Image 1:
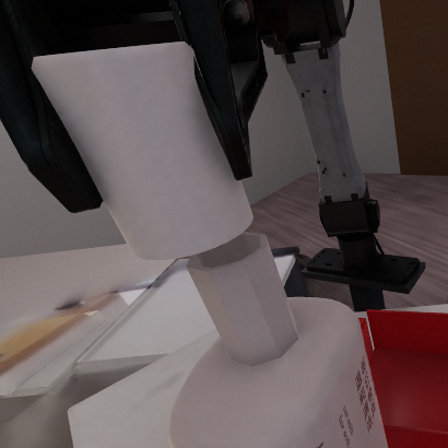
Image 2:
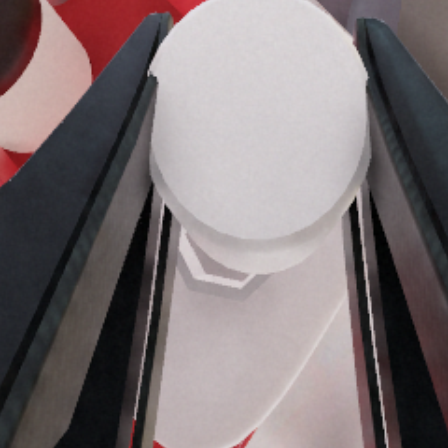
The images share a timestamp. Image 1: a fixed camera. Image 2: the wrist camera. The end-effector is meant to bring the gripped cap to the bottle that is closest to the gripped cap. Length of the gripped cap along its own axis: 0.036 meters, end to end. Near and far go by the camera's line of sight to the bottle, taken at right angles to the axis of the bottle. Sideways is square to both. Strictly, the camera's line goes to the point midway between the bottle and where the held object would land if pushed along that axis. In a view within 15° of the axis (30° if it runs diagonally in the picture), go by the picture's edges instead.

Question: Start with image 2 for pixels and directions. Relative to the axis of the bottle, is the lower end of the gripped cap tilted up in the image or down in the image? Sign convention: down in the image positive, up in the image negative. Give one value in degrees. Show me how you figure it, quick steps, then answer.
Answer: Lower end at (258, 159)
30 mm back along its center line: (257, 115)
If it were straight, that would be at (260, 130)
The difference has a component of 14.6 px up in the image
At about 10.29 px/mm, that's 14.6 / 10.29 = 1.4 mm
Its back end leans asin(1.4 / 30) = 3° that way, so its lower end points down in the image
=> 3

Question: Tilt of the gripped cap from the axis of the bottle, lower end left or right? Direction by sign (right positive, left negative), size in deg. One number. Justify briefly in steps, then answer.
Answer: Lower end at (258, 159)
30 mm back along its center line: (257, 115)
If it were straight, that would be at (260, 130)
The difference has a component of 3.2 px left
At about 8.93 px/mm, that's 3.2 / 8.93 = 0.4 mm
Its back end leans asin(0.4 / 30) = 1° that way, so its lower end points right
=> 1

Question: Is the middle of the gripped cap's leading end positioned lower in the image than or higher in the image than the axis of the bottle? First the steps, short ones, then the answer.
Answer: Lower end at (258, 159), bottle at (228, 212)
Gap along the axis ≈ 9.7 mm
Pushed straight on, it lands at (257, 166)
Its miss has a component of 46.2 px up in the image
Scale that way ≈ 7.83 px/mm
Offset = 46.2 / 7.83 = 5.9 mm
=> higher

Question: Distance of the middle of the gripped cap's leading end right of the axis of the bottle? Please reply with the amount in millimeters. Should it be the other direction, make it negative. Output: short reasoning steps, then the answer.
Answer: Lower end at (258, 159), bottle at (228, 212)
Gap along the axis ≈ 9.7 mm
Pushed straight on, it lands at (257, 166)
Its miss has a component of 29.4 px right
Scale that way ≈ 6.45 px/mm
Offset = 29.4 / 6.45 = 4.6 mm
=> 4.6
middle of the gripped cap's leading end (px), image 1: (195, 229)
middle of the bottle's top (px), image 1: (227, 249)
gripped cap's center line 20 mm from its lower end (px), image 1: (156, 141)
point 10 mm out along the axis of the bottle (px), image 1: (213, 214)
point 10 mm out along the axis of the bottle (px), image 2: (226, 209)
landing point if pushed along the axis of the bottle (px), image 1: (211, 265)
